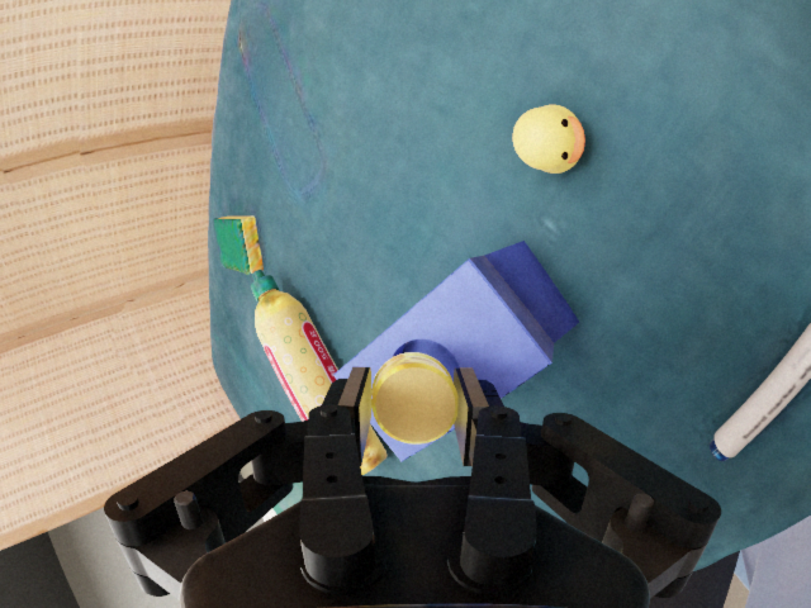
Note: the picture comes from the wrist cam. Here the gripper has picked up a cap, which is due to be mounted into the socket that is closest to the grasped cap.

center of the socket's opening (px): (424, 375)
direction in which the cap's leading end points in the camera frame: [0.00, -0.01, 1.00]
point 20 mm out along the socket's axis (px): (408, 390)
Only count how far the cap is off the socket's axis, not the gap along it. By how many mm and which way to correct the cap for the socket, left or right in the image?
2.4 mm left
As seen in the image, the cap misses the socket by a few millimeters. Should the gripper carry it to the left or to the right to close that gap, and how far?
To the left, 2.4 mm
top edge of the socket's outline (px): (424, 338)
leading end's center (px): (412, 391)
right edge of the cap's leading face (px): (453, 393)
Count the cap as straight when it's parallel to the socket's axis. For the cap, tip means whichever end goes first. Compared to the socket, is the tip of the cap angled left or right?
Left.
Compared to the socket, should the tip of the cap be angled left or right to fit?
Right.
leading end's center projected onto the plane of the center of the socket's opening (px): (429, 375)
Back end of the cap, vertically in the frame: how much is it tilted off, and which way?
8.7°, up
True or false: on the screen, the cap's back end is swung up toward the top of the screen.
True
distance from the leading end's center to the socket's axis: 2.4 mm
